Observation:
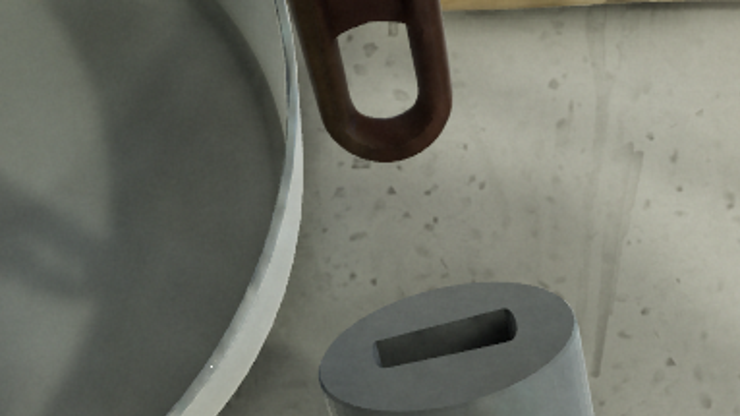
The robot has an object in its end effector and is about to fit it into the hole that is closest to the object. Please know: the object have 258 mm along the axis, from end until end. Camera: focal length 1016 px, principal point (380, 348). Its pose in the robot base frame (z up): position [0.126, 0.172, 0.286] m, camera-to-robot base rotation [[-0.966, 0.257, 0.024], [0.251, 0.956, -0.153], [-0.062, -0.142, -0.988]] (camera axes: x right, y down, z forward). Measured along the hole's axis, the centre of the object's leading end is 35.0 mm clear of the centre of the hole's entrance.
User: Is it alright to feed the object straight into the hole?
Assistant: Not yet. Swing the object's rear end 18 degrees away from the viewer, pivoting on its leading end. Move the object 2 mm away from the viewer. Then guide it straight in.
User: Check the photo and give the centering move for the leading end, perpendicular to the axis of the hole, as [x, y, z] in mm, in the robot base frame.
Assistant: [-0.3, -1.3, -1.9]
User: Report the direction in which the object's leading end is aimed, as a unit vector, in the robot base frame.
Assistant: [0.02, 0.60, -0.80]
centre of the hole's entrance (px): (444, 340)
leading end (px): (397, 154)
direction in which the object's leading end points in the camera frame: [0.18, 0.70, 0.69]
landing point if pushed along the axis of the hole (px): (445, 346)
